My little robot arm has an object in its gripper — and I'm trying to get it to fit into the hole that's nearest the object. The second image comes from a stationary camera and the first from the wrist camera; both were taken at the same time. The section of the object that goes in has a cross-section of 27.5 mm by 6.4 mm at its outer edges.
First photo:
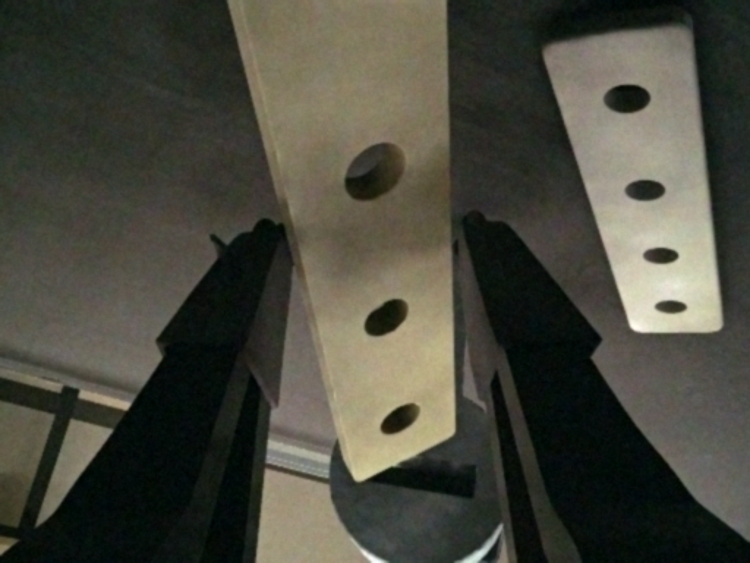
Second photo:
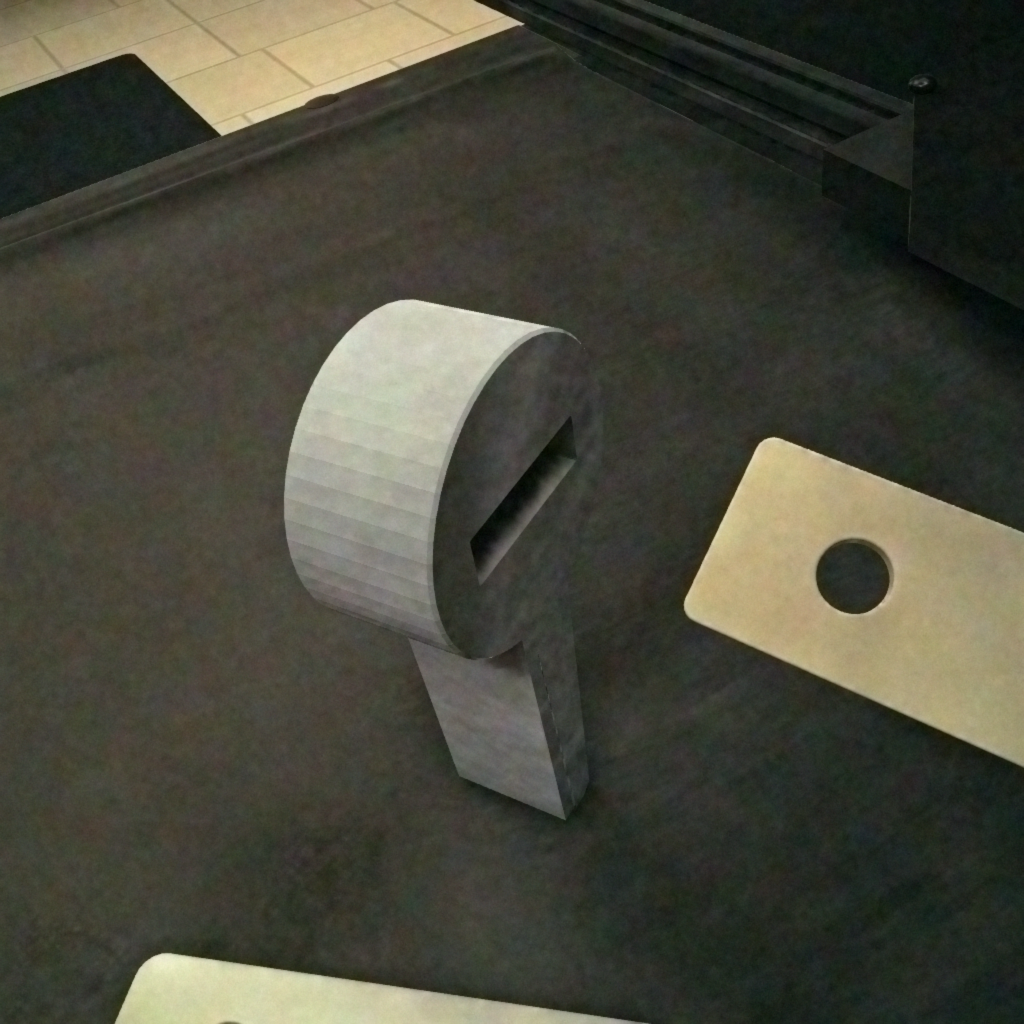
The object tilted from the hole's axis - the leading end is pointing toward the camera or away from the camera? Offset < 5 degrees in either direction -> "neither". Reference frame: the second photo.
toward
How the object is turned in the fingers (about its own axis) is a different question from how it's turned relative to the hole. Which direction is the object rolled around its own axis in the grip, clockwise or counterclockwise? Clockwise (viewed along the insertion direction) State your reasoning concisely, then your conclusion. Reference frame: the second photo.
Across its leading end, its midline runs from [680, 613] to [758, 437]
Square in the fingers, that would run from [681, 603] to [755, 453]
So it's rolled about 26° counterclockwise
Answer: counterclockwise
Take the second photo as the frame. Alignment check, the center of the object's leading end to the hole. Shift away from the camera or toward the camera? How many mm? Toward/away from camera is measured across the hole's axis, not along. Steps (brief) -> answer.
The second photo: leading end at [719, 525], hole at [527, 497]
The first photo: leading end at [401, 449], hole at [420, 473]
Let g be the gap along the axis, d the offset away from the second photo's camera, and s the offset downward in the second photo
s ≈ -3.4 mm
In the second photo it looks 26.6 mm out along the axis: 0.9 g + 0.44 d = 26.6
In the first photo it looks 6.2 mm out along the axis: 0.22 g + 0.88 d + 0.42 s = 6.2
Solving: g = 28.8 mm, d = 1.5 mm
Answer: 1.5 mm toward
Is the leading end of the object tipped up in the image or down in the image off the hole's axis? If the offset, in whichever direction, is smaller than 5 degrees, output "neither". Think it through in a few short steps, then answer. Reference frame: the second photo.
Leading end at [719, 525]
30 mm back along its center line: [931, 615]
If it were straight, that would be at [941, 585]
The difference has a component of 31.9 px down in the image
At about 7.75 px/mm, that's 31.9 / 7.75 = 4.1 mm
Its rear end leans asin(4.1 / 30) = 8° that way, so its leading end points up in the image
Answer: up
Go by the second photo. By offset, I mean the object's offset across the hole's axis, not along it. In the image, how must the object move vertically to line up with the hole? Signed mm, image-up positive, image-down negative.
-3.4 mm
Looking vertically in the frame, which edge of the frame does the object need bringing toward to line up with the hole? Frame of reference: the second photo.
The bottom edge
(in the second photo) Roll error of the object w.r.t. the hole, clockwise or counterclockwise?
counterclockwise
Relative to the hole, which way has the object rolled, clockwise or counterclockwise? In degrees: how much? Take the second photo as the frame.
39 degrees counterclockwise
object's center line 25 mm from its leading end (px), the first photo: [394, 392]
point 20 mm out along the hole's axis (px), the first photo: [417, 455]
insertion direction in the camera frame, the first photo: [0.08, 0.43, 0.90]
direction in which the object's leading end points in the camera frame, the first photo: [0.08, 0.65, 0.76]
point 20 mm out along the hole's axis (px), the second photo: [650, 532]
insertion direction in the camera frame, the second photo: [-0.86, -0.25, 0.45]
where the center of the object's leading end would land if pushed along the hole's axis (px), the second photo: [537, 476]
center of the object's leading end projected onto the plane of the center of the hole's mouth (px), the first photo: [407, 475]
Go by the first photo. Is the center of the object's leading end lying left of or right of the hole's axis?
left
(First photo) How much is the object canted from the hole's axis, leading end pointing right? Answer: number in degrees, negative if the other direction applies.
0
